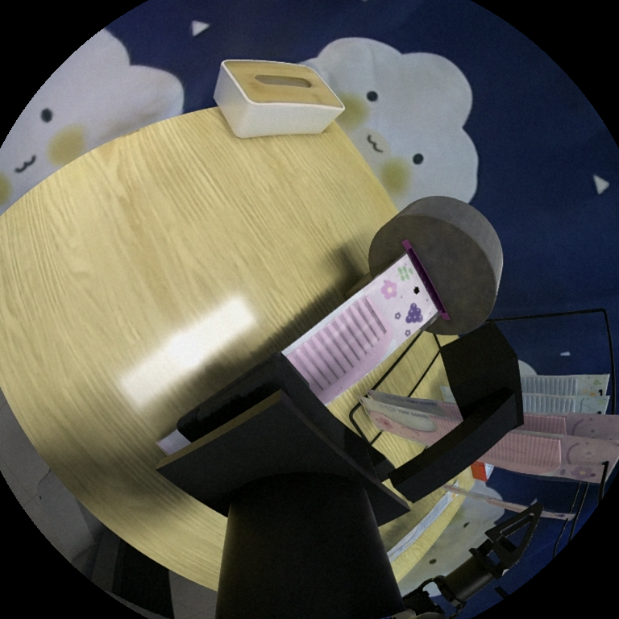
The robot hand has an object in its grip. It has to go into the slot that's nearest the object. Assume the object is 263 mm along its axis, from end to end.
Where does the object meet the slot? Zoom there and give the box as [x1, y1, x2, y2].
[310, 220, 540, 450]
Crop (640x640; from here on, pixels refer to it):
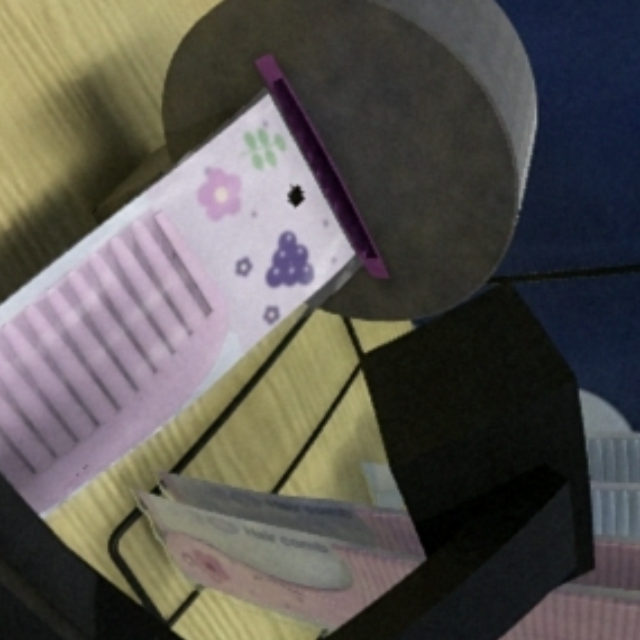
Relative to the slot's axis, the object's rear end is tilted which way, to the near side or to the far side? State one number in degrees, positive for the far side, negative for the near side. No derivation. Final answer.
17
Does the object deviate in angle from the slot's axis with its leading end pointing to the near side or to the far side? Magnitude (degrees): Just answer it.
17° to the near side
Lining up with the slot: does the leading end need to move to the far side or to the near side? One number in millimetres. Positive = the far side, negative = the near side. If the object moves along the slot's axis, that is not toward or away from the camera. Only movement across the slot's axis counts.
0.7
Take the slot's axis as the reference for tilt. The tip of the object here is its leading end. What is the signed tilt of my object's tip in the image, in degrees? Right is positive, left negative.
11°
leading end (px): (319, 176)
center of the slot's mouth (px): (326, 174)
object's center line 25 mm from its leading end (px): (265, 226)
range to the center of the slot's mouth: 21.2 cm
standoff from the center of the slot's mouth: 3.5 mm
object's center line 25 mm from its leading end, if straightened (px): (286, 225)
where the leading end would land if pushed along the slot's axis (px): (323, 170)
